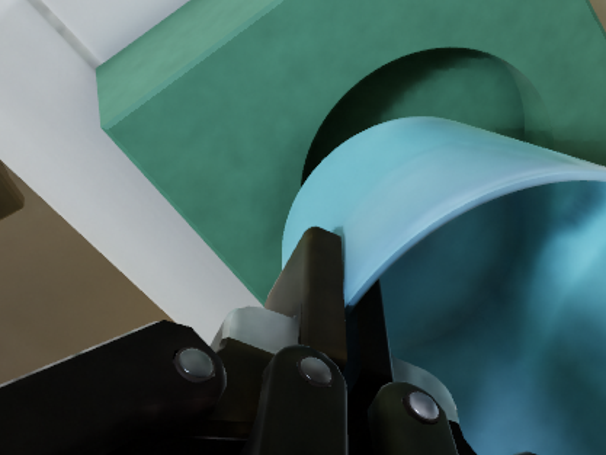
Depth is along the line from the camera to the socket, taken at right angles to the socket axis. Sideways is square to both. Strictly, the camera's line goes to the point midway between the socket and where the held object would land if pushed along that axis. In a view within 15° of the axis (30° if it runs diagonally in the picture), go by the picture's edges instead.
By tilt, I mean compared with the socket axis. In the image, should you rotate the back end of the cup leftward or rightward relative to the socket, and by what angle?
Leftward, 2°

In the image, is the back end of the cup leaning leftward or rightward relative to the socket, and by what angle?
Rightward, 2°

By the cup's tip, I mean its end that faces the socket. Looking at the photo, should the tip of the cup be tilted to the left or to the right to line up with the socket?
To the right.

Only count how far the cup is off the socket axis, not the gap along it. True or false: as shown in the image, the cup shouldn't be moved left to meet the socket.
True

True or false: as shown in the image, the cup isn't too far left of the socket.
False
